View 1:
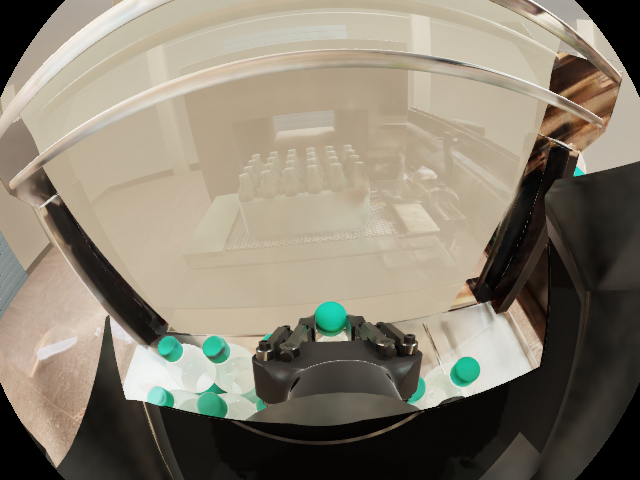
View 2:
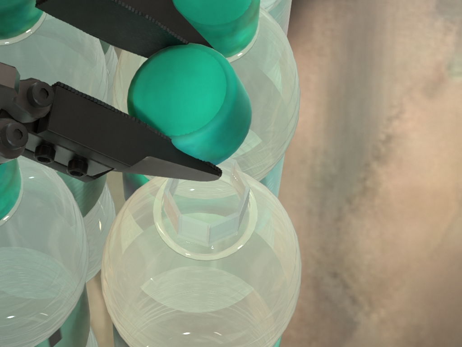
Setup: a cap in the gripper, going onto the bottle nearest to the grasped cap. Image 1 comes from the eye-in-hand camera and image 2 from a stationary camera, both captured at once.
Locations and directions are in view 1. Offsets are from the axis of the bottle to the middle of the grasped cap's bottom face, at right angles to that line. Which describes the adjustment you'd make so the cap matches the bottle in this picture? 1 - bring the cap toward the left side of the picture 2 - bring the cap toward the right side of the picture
2

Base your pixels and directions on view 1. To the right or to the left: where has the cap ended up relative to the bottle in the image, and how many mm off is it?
To the left, 3.2 mm

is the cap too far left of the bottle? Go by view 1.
yes

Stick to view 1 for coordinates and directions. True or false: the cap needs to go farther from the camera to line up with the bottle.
True

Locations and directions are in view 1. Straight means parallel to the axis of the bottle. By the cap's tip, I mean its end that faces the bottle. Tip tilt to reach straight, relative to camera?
17.0° toward the camera.

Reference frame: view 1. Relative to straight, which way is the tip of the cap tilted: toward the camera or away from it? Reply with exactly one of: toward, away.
away

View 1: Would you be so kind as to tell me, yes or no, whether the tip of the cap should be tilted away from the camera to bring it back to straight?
No

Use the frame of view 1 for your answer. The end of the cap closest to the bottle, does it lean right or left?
It leans left.

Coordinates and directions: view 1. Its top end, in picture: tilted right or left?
right
